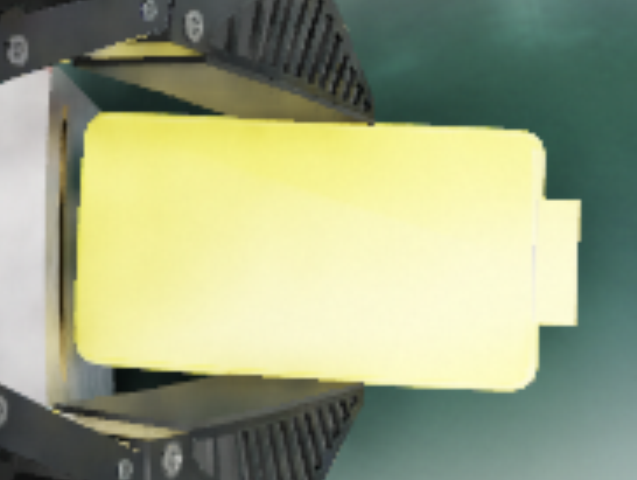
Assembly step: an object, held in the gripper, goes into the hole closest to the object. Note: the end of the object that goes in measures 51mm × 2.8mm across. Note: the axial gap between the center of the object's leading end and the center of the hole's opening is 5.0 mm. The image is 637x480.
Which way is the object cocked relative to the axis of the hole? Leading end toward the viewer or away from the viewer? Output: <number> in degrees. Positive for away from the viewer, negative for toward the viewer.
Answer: 5.8
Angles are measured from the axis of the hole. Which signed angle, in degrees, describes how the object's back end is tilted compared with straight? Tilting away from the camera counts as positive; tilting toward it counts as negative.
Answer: -5.8°
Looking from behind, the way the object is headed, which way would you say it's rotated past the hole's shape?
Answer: Counterclockwise.
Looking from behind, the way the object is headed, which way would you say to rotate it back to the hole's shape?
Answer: Clockwise.
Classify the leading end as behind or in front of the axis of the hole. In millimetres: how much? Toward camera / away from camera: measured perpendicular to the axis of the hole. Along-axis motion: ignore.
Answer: Unclear from this view: probably between 6 mm in front and 5 mm behind. A closer look or another angle would help.
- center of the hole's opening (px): [61, 239]
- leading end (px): [77, 236]
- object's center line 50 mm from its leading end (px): [309, 250]
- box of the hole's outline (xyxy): [60, 117, 67, 365]
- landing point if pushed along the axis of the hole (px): [55, 237]
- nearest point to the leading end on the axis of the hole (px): [83, 238]
